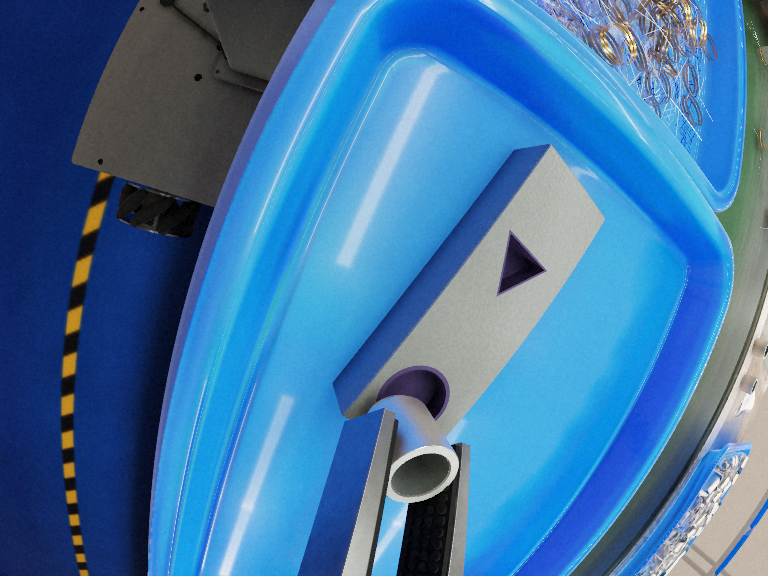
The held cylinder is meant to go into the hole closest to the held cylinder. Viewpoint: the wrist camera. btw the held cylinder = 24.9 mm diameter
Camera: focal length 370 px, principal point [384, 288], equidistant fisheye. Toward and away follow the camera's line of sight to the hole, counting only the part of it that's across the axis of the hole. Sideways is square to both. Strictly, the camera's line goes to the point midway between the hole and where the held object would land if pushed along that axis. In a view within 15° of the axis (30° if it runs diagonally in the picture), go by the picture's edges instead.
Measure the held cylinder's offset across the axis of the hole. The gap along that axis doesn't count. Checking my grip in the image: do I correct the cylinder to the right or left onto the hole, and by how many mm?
Right, 9.9 mm
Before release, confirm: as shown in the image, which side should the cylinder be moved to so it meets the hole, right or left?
Right
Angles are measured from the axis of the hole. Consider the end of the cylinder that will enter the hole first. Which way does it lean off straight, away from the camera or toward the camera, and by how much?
Toward the camera, 3°
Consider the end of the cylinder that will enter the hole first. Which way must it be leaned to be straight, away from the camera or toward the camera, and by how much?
Away from the camera, 3°
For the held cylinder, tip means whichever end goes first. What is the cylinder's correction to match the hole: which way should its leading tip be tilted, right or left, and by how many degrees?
Left, 2 degrees
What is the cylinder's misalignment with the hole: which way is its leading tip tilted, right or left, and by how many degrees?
Right, 2 degrees
